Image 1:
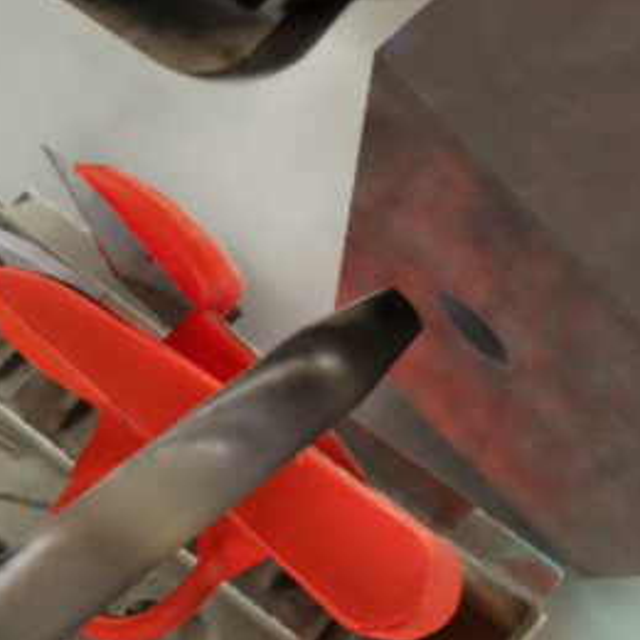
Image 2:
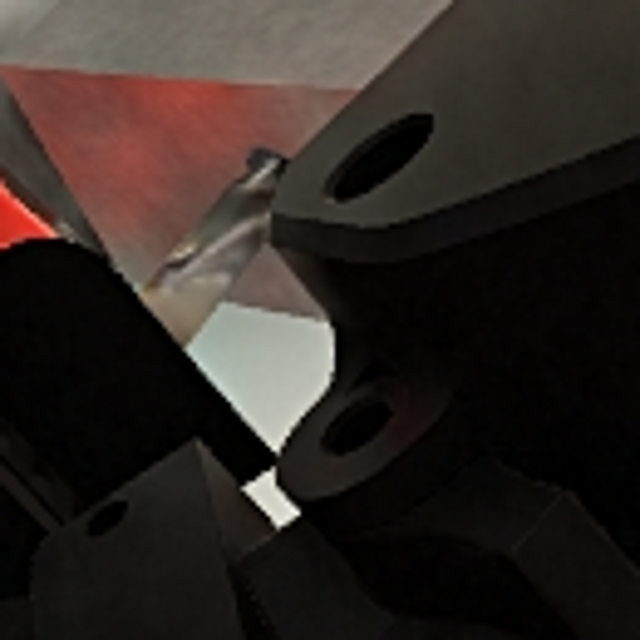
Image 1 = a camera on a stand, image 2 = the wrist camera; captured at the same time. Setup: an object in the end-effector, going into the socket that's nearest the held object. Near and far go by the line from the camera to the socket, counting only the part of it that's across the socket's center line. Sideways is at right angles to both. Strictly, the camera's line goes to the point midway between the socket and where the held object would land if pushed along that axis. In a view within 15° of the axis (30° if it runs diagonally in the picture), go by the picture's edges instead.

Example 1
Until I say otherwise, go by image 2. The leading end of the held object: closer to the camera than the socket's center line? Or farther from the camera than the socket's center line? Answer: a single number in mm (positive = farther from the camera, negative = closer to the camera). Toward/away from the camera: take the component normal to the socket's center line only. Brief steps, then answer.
Image 2: leading end at (277,172), socket at (276,173)
Image 1: leading end at (403,309), socket at (473,329)
Let g be the gap along the axis, d the offset away from image 2's camera, and s the offset to the right in image 2
s ≈ 0.0 mm
In image 2 it looks -0.2 mm out along the axis: 0.85 g + 0.52 d = -0.2
In image 1 it looks -6.7 mm across the axis (down is positive): 0.67 d + 0.74 s = -6.7
Solving: g = 5.9 mm, d = -10.0 mm
So: -10.0

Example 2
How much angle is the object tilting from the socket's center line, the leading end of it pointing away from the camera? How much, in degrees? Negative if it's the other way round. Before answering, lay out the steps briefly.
If it were straight, the object would be seen about 58° from end-on
It's seen about 49° from end-on
Its tail end leans 58 - 49 = 9° closer to the camera, so its leading end points farther from the camera
So: 9

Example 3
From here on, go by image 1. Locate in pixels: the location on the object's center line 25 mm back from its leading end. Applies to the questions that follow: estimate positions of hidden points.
(217,455)

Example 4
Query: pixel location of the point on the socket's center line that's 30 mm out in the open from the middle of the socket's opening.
(281,517)

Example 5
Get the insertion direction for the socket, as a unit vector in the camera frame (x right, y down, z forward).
[0.70, -0.70, 0.15]

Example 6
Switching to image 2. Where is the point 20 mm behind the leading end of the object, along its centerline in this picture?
(215,253)

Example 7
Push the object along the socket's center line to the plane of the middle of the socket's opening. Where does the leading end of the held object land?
(296,148)

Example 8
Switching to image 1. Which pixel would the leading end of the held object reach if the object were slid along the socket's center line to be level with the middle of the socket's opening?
(442,271)
